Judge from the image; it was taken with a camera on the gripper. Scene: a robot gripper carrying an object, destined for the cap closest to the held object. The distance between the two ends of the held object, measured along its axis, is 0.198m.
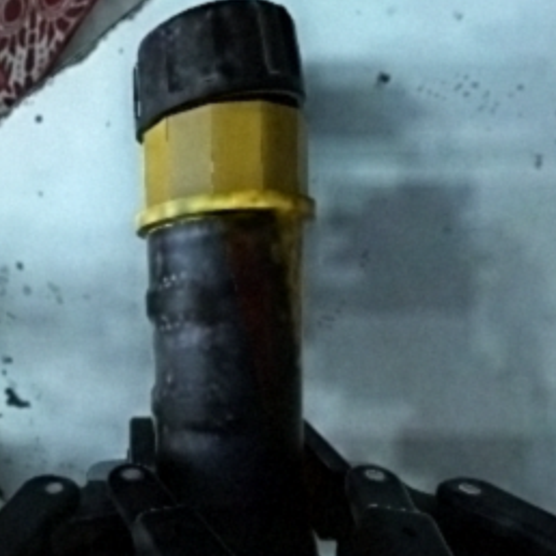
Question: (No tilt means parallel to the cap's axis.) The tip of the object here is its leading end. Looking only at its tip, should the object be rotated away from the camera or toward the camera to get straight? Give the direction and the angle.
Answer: Toward the camera, 5°

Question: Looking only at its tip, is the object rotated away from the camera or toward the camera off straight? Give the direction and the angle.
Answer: Away from the camera, 5°

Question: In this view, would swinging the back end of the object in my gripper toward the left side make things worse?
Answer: Yes

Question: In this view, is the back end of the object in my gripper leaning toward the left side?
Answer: Yes

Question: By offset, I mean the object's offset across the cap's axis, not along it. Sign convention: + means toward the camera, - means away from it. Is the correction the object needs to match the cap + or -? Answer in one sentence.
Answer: The correction is -.

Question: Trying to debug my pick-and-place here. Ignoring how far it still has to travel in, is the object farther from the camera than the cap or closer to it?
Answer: Closer
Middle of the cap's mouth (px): (218,125)
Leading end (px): (221,137)
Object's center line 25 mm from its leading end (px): (223,226)
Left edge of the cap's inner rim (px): (144,142)
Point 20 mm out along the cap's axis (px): (225,190)
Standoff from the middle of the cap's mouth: 7.7 mm
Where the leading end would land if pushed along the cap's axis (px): (218,109)
